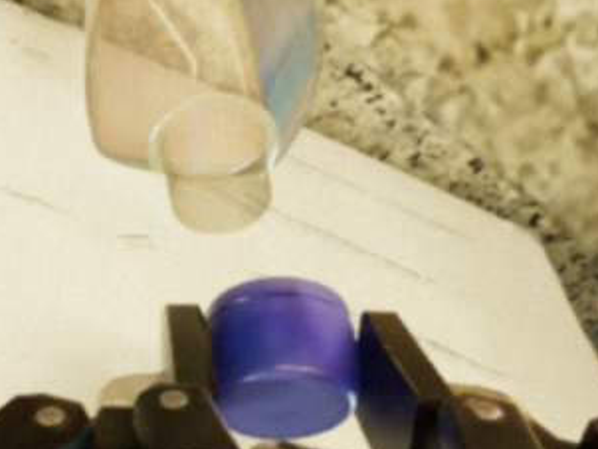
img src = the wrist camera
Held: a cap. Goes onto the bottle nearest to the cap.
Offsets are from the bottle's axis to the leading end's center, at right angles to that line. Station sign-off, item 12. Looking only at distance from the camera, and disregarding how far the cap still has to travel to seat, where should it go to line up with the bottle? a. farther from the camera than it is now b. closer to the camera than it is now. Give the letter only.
b
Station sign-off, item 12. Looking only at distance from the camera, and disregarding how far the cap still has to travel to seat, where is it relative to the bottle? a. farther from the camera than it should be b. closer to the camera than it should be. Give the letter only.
a
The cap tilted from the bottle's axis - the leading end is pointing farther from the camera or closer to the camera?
closer
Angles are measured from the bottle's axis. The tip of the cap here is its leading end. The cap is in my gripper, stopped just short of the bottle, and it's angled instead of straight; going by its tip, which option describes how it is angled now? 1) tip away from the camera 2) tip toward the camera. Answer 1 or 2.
2
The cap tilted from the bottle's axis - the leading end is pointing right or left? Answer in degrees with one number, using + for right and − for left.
5
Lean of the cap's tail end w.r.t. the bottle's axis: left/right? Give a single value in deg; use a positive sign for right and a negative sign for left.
-5
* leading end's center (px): [274, 317]
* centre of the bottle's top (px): [221, 199]
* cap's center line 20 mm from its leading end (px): [282, 402]
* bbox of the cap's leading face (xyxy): [202, 274, 348, 354]
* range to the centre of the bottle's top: 19.5 cm
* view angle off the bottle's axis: 41 degrees
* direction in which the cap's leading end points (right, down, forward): [0.04, -0.80, 0.60]
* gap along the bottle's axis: 30.9 mm
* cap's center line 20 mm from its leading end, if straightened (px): [290, 395]
